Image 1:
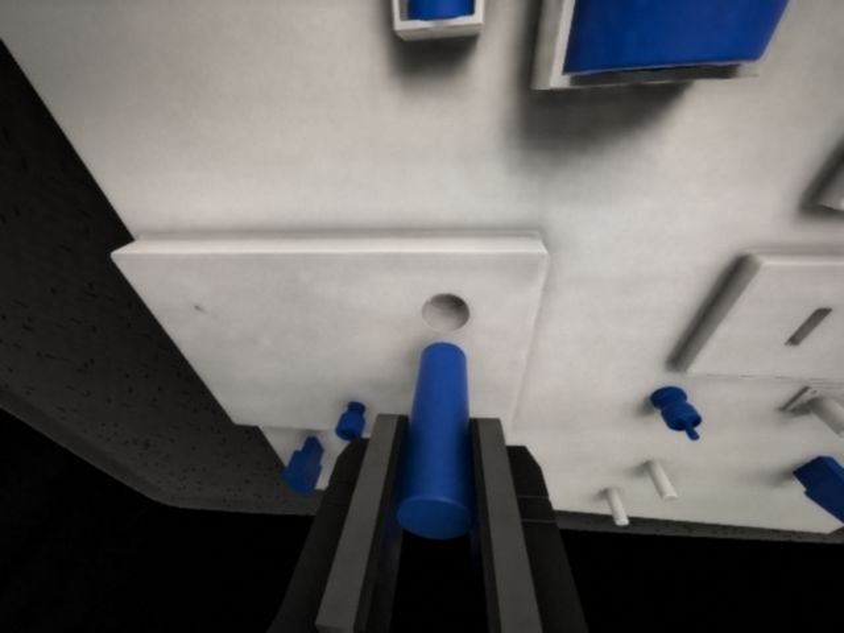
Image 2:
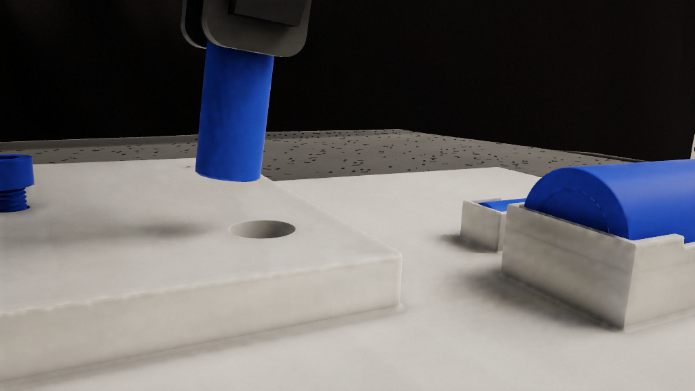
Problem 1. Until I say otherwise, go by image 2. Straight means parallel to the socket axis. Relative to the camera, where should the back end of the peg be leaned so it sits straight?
Toward the camera

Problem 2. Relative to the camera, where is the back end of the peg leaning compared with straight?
Away from the camera

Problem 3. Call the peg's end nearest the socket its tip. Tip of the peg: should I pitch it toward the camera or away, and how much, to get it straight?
Away, 2°

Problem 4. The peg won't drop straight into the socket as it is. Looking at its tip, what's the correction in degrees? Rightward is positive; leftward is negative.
+7°

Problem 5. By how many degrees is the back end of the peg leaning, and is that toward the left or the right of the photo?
7°, toward the right.

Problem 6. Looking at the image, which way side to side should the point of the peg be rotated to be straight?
Right

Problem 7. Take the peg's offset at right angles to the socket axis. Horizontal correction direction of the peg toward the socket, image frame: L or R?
R

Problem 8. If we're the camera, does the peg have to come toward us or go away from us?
away from us
